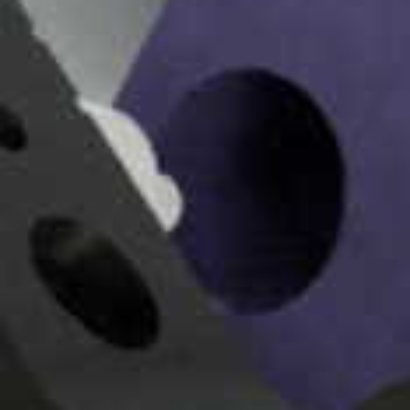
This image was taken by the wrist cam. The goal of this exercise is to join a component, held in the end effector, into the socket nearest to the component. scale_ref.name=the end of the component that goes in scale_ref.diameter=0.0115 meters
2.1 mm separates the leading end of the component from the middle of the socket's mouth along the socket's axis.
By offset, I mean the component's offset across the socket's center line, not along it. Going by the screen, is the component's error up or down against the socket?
The error is down on the screen.
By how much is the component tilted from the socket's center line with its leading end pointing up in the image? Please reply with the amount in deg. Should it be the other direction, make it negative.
-4.4
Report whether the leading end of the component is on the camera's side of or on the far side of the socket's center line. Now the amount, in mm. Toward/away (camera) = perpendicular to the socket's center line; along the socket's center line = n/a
far side, 3.8 mm
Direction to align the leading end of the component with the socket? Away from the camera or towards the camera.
towards
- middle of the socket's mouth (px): [242, 192]
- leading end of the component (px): [175, 208]
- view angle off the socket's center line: 37.2°
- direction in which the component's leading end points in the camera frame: [0.63, 0.09, 0.77]
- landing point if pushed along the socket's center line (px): [195, 208]
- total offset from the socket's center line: 4.0 mm
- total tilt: 4.6°
